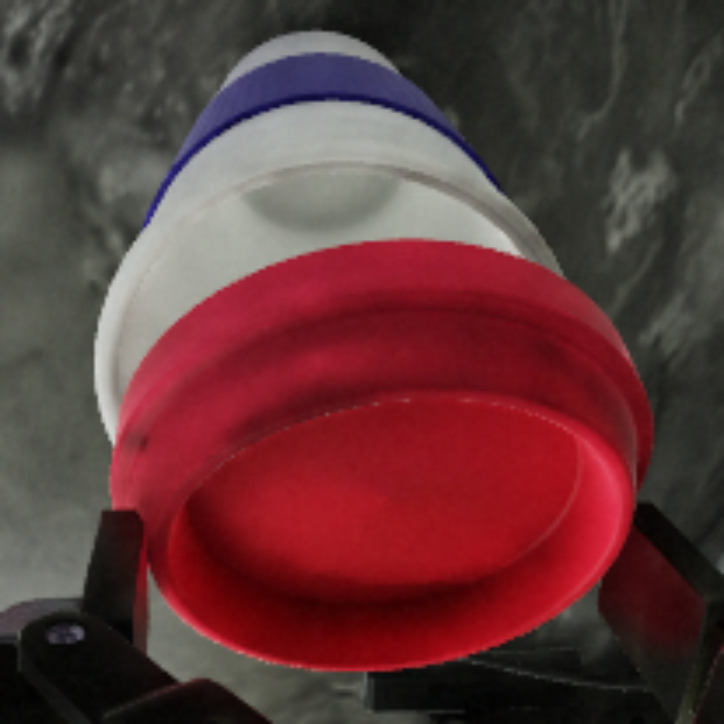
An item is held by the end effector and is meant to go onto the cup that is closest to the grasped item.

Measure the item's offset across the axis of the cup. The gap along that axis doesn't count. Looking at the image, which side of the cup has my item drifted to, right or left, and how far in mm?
Right, 6 mm
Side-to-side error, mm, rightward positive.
6 mm
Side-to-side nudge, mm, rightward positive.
-6 mm
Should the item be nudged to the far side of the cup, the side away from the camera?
No
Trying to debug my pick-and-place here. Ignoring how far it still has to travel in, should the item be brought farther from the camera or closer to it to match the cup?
Closer
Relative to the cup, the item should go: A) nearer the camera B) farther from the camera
A
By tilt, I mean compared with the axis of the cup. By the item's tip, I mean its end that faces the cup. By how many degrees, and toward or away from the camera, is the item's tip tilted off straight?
15 degrees, toward the camera.
